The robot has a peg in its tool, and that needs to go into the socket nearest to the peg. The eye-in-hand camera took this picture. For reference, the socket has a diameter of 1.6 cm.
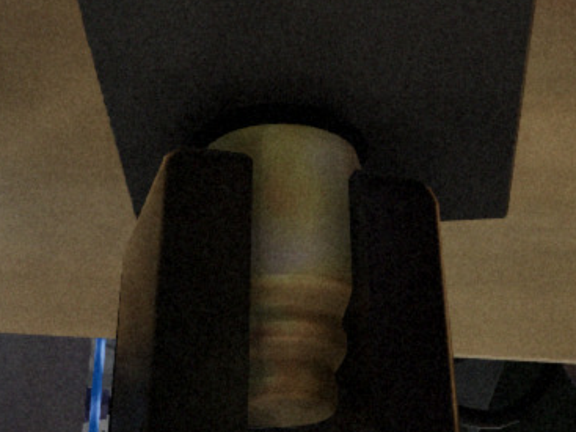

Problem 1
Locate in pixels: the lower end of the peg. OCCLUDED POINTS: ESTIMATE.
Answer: (280, 156)

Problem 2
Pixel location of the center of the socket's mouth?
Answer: (277, 155)

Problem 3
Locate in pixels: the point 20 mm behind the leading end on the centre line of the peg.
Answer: (279, 403)

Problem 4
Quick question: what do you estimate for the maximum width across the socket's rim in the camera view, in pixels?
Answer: 181 px

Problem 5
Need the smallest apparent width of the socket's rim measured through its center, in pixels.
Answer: 101 px

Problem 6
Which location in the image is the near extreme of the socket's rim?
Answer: (276, 102)

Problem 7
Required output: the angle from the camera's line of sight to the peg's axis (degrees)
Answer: 65°

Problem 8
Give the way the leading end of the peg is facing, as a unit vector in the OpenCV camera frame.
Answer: [-0.02, -0.80, 0.60]

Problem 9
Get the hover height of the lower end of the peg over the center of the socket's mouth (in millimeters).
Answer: 3.1 mm

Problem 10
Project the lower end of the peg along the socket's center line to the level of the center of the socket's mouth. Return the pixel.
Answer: (279, 125)

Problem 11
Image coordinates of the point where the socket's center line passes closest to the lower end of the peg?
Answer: (277, 186)

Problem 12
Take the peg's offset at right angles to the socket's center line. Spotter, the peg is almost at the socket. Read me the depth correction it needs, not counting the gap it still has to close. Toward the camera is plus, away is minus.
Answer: -4.6 mm

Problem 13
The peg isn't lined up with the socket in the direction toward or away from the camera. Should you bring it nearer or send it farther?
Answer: Farther

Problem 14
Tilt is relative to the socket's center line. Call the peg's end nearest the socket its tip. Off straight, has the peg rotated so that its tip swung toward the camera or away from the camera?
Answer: Toward the camera

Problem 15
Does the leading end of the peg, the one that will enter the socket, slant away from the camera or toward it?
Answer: toward

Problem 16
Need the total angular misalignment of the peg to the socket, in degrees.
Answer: 8°
